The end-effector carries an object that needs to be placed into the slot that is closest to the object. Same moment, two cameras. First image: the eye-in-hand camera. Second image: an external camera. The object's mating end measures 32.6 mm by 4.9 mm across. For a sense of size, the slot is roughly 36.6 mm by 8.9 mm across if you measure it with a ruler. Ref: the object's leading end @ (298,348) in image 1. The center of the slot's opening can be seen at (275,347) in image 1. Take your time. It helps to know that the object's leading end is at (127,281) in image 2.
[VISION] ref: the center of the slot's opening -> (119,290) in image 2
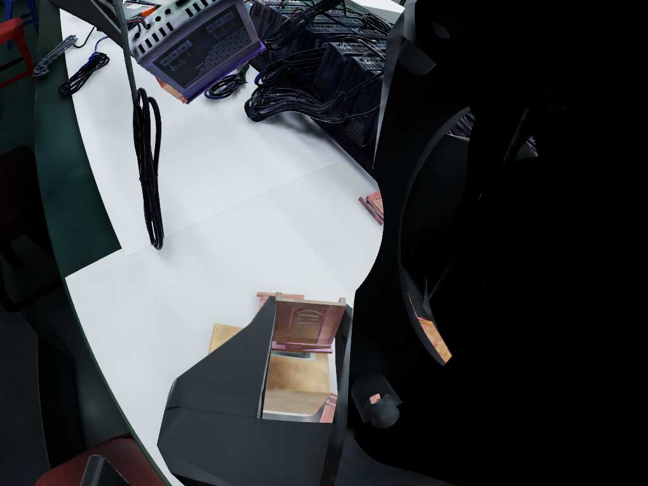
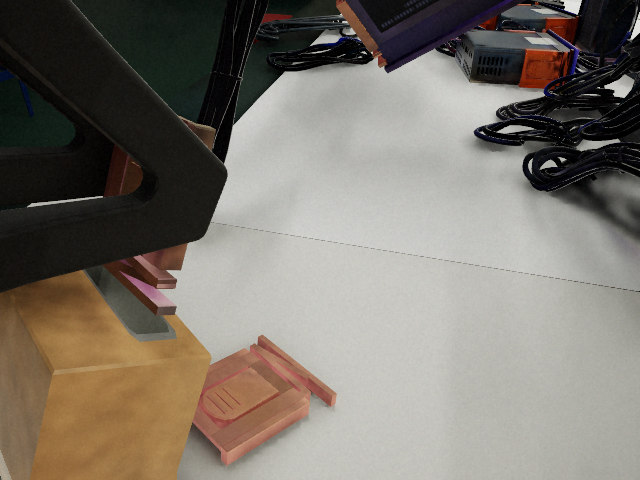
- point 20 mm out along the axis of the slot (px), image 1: (282,324)
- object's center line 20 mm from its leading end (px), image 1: (305,323)
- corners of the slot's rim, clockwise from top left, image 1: (240,334), (310,344), (310,359), (237,348)
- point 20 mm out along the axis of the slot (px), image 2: (139,209)
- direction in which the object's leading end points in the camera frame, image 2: [-0.28, 0.93, 0.22]
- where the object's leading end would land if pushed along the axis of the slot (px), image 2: (119,314)
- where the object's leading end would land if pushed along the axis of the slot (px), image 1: (295,356)
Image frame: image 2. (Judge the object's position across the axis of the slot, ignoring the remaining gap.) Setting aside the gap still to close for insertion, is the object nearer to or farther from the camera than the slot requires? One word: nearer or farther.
nearer
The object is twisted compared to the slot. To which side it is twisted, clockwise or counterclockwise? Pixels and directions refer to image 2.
Counterclockwise
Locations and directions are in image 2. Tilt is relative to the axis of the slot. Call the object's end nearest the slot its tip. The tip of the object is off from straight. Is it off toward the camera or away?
toward
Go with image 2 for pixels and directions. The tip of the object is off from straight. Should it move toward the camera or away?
away
